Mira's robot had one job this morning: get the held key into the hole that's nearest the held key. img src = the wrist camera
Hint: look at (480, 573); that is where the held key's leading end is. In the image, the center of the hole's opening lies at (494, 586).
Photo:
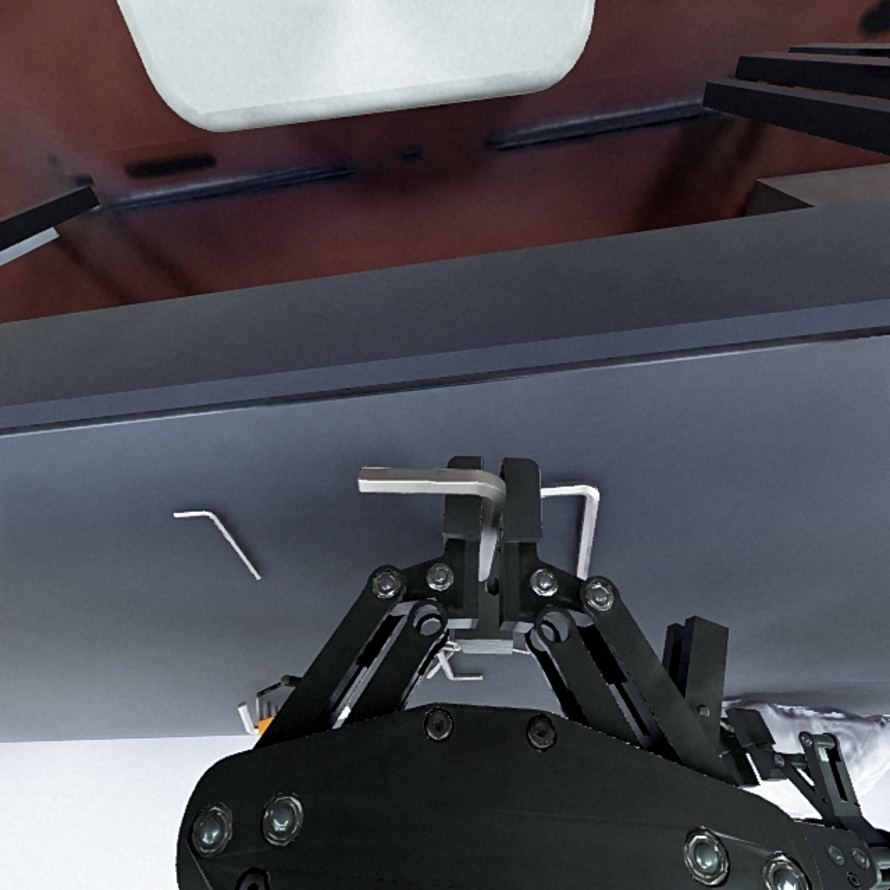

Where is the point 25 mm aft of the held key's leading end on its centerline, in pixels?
(484, 550)
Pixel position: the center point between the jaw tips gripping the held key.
(490, 471)
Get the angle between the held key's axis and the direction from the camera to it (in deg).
15
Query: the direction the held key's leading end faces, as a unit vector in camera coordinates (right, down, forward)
[0.03, 0.50, 0.86]
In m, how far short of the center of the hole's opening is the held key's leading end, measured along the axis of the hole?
Can't tell exactly from nearly end-on: about 0.0230 to 0.0420 m. A side view would settle it.
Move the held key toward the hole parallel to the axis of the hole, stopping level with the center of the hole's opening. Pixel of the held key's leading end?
(484, 593)
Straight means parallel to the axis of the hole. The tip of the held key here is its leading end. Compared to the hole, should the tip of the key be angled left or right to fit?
Right.
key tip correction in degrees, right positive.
5
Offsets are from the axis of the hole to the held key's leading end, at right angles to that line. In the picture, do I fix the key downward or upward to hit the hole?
Fix it upward in the picture.
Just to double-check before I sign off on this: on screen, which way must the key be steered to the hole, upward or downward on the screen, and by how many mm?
Upward, 2.7 mm
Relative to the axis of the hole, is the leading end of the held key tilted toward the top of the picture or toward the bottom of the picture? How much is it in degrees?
1 degree up
